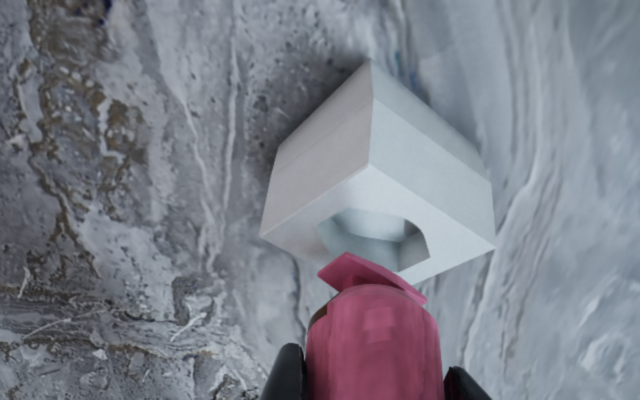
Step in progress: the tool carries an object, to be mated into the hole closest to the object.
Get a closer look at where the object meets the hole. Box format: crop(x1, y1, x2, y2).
crop(190, 60, 530, 400)
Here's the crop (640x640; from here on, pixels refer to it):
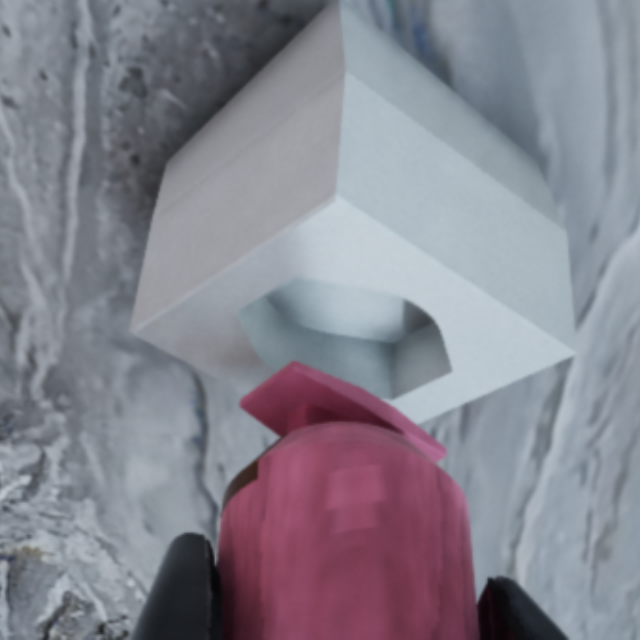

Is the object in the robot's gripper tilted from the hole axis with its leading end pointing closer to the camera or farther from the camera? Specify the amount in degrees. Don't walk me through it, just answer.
7° farther

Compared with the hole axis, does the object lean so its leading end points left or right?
Left
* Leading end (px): (344, 418)
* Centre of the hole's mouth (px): (346, 342)
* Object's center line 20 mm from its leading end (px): (344, 539)
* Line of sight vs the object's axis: 53°
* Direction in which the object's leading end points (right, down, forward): [0.07, -0.71, 0.71]
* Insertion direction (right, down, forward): [0.11, -0.79, 0.61]
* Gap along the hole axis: 13.2 mm
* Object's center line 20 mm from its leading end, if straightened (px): (336, 548)
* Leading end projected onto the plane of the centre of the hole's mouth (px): (349, 342)
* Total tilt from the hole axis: 8°
